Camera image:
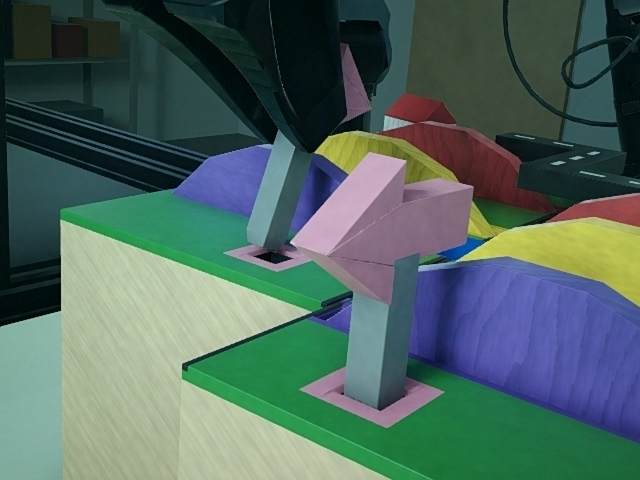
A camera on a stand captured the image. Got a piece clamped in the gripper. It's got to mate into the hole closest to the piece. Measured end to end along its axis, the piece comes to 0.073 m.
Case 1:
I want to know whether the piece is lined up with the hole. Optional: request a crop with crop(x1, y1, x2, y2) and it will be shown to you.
crop(180, 140, 330, 290)
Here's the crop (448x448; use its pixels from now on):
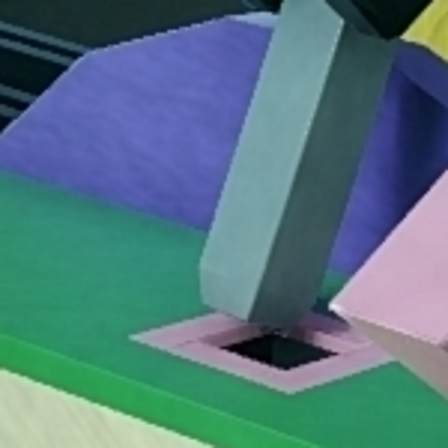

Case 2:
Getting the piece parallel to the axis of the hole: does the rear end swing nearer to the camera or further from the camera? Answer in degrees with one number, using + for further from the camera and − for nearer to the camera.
-13

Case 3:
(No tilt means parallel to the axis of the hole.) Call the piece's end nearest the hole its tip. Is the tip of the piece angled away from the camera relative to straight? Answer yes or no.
no

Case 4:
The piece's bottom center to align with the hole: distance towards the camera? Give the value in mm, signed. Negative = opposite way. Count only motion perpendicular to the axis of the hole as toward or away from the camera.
3

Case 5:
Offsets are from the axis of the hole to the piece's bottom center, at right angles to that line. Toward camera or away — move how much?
3 mm toward the camera.

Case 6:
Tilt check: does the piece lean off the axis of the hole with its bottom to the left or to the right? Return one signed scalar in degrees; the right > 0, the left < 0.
-14

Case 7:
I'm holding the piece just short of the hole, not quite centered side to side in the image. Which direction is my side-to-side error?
Leftward.
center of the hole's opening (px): x=279, y=343
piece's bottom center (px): x=246, y=318
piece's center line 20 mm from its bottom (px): x=300, y=149
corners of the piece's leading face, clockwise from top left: x=195, y=302, x=245, y=314, x=297, y=334, x=246, y=323
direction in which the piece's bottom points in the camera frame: [-0.31, 0.95, 0.05]
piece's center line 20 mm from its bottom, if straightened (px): x=257, y=145
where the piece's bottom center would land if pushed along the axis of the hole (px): x=245, y=333
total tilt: 19 deg
